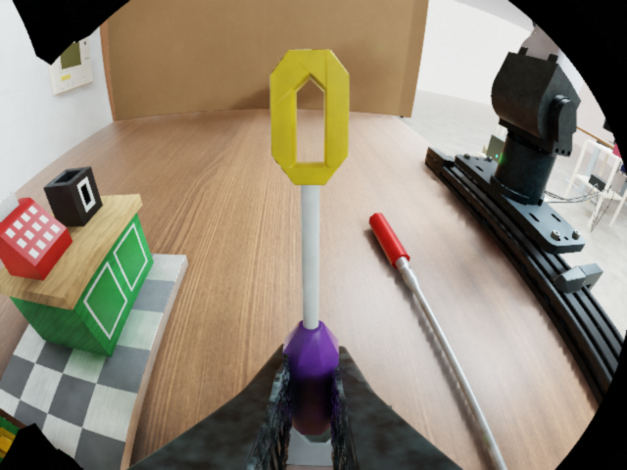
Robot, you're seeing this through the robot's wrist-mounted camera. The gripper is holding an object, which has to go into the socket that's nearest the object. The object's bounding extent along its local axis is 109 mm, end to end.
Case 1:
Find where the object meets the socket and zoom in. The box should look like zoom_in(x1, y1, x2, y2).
zoom_in(240, 250, 460, 470)
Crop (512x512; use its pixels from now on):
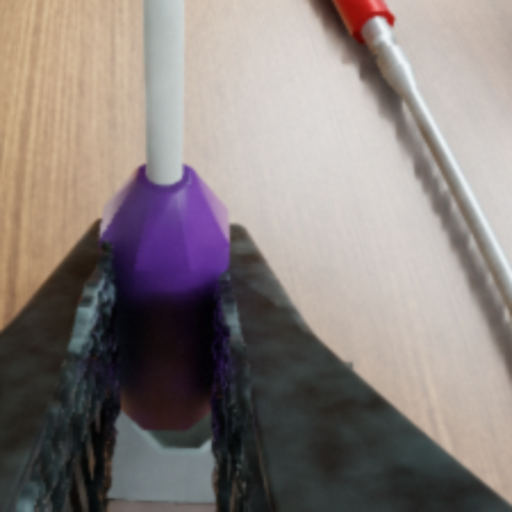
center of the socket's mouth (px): [182, 410]
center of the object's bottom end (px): [166, 396]
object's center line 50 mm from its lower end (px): [164, 144]
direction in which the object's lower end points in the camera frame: [0.00, 0.93, 0.36]
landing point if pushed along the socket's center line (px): [158, 440]
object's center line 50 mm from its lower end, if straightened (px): [191, 243]

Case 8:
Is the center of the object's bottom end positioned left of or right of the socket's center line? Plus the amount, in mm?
left, 4 mm

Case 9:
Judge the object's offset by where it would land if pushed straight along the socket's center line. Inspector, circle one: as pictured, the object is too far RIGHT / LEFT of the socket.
Left

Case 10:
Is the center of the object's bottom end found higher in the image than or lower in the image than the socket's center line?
lower

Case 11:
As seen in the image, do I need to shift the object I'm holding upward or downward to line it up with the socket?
upward

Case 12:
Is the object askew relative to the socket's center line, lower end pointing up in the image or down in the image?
down

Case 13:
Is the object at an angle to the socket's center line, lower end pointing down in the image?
yes

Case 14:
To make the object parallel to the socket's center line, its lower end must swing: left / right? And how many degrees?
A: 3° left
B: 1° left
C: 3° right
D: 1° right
A

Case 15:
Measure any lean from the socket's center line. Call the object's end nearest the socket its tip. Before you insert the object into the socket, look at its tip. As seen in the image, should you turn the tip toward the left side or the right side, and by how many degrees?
The left side, 3 degrees
